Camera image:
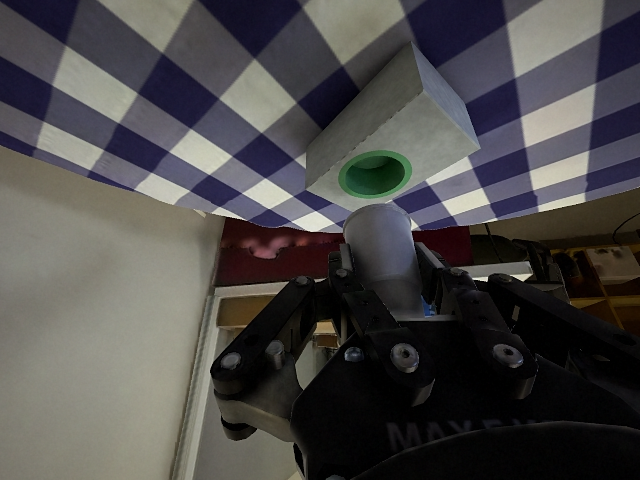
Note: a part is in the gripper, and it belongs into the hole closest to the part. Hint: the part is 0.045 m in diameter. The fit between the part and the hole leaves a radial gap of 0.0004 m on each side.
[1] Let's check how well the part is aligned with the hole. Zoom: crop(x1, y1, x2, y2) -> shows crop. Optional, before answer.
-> crop(220, 90, 490, 360)
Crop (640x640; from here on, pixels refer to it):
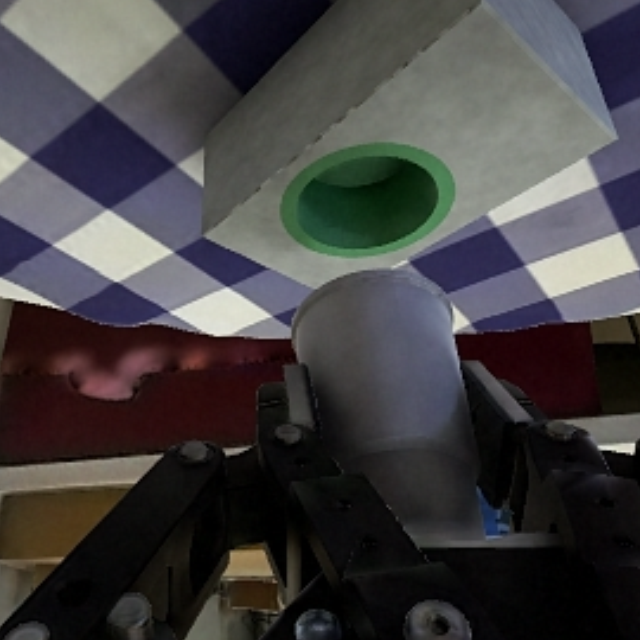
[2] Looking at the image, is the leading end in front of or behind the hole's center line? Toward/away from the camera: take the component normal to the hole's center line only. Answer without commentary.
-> In front
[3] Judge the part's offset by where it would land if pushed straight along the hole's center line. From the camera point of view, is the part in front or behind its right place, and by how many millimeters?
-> In front, 7 mm
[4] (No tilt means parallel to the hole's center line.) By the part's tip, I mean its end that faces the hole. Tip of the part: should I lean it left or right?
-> Right.
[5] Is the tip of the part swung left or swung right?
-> It's swung left.
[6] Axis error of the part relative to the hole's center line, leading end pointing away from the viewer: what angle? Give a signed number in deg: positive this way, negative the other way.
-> +12.0
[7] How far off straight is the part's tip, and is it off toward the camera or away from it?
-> 12.0°, away from the camera
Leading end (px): [370, 326]
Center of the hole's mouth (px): [365, 207]
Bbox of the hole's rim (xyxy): [295, 156, 438, 249]
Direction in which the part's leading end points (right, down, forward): [0.01, -0.78, 0.63]
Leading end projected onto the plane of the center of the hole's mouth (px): [356, 194]
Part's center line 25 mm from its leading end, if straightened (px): [378, 408]
